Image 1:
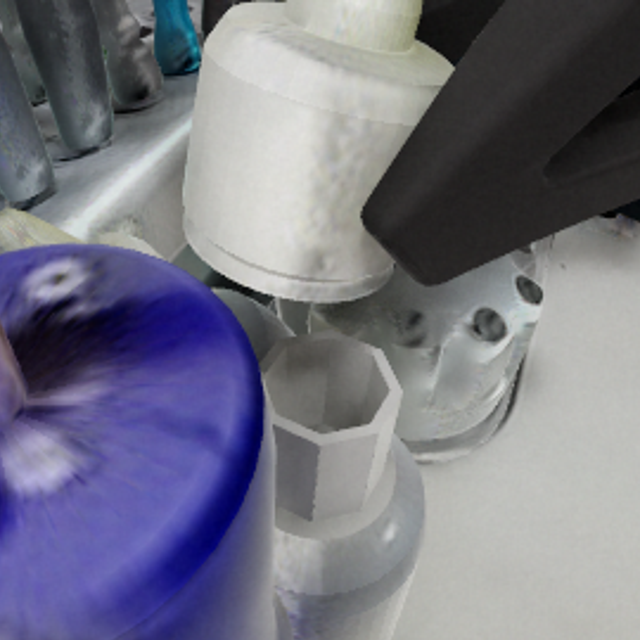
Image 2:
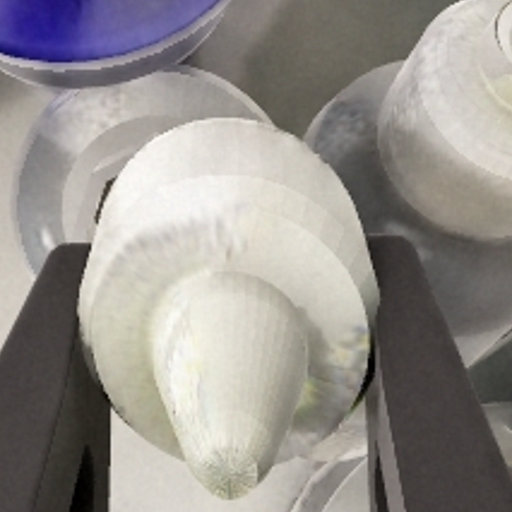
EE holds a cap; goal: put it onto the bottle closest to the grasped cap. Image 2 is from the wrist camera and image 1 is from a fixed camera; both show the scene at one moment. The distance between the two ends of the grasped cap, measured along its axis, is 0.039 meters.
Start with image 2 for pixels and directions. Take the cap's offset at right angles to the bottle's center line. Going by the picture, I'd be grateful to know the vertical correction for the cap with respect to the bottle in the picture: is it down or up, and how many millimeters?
Down, 1 mm
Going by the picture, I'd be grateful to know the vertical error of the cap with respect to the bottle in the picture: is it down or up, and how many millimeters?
Up, 1 mm
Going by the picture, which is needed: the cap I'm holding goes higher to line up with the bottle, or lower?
lower
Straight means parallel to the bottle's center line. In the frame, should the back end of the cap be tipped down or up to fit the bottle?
up
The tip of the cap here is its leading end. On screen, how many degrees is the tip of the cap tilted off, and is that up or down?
12°, up
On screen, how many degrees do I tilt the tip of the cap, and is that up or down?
12°, down
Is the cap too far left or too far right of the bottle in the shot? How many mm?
Right, 6 mm
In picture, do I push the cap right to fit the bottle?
No
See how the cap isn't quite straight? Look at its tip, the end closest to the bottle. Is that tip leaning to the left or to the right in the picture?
Right
